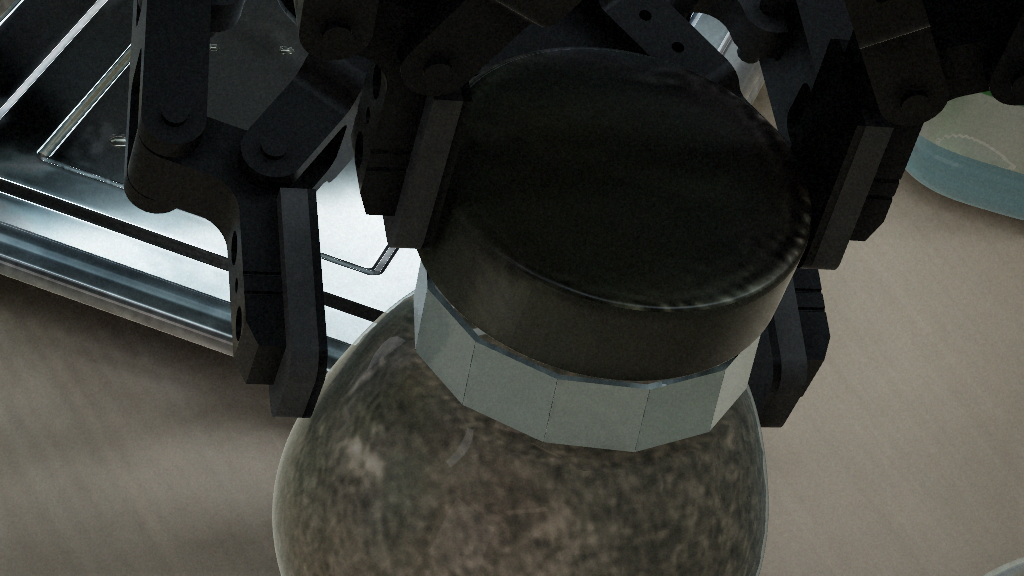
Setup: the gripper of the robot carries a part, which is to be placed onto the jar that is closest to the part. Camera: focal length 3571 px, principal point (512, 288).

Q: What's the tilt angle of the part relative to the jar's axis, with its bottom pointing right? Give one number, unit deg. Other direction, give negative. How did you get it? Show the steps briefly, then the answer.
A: Bottom at (597, 243)
10 mm back along its center line: (610, 202)
If it were straight, that would be at (608, 197)
The difference has a component of 3.2 px right
At about 5.72 px/mm, that's 3.2 / 5.72 = 0.6 mm
Its rear end leans asin(0.6 / 10) = 3° that way, so its bottom points left
Final answer: -3

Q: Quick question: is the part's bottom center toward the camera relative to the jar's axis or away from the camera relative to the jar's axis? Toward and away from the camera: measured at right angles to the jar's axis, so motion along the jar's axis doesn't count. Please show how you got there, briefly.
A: Bottom at (597, 243), jar at (594, 279)
Gap along the axis ≈ 4.8 mm
Pushed straight on, it lands at (592, 264)
Its miss has a component of 13.7 px away from the camera
Scale that way ≈ 3.25 px/mm
Offset = 13.7 / 3.25 = 4.2 mm
Final answer: away

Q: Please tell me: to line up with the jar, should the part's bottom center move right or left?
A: right

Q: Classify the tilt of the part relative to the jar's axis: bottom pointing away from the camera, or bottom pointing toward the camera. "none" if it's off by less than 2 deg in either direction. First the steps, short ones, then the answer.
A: Bottom at (597, 243)
10 mm back along its center line: (610, 202)
If it were straight, that would be at (608, 197)
The difference has a component of 4.2 px toward the camera
At about 3.2 px/mm, that's 4.2 / 3.2 = 1.3 mm
Its rear end leans asin(1.3 / 10) = 7° that way, so its bottom points away from the camera
Final answer: away

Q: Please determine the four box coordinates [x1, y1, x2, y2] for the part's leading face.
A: [410, 113, 780, 381]

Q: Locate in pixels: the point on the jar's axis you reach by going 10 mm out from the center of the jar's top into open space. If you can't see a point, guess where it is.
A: (604, 233)

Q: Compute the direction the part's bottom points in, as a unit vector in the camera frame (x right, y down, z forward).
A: [-0.21, 0.70, 0.68]
